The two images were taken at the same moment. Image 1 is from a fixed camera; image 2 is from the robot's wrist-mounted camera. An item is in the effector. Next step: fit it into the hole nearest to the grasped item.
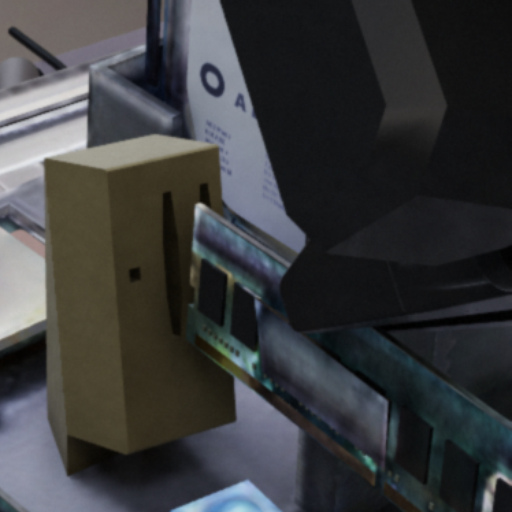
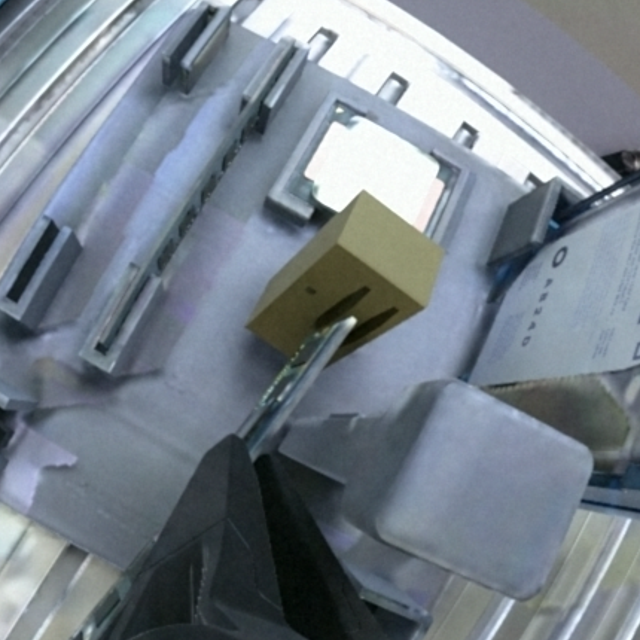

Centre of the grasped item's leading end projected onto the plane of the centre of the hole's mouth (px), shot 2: (337, 310)
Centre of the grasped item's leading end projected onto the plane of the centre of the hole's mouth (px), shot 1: (172, 267)
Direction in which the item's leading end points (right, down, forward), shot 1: [-0.46, -0.40, 0.79]
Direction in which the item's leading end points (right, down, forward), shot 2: [0.60, -0.74, 0.31]
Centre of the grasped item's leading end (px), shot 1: (193, 271)
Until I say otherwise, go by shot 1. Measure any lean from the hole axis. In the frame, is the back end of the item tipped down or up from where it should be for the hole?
down
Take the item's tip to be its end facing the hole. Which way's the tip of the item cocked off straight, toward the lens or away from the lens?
Away
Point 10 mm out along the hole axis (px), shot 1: (202, 272)
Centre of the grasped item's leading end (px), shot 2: (329, 329)
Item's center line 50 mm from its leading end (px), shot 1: (325, 371)
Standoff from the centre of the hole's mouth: 6.9 mm
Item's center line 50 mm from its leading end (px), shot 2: (219, 473)
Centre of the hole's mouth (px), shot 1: (172, 265)
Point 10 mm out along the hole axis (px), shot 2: (326, 337)
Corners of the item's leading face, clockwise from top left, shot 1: (195, 204), (201, 203), (191, 337), (185, 339)
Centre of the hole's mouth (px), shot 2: (338, 310)
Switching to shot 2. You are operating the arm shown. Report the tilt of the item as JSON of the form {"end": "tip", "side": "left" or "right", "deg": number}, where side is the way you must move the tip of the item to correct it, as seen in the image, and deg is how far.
{"end": "tip", "side": "left", "deg": 12}
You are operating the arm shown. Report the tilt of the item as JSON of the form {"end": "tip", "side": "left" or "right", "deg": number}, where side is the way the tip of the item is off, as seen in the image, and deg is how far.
{"end": "tip", "side": "right", "deg": 12}
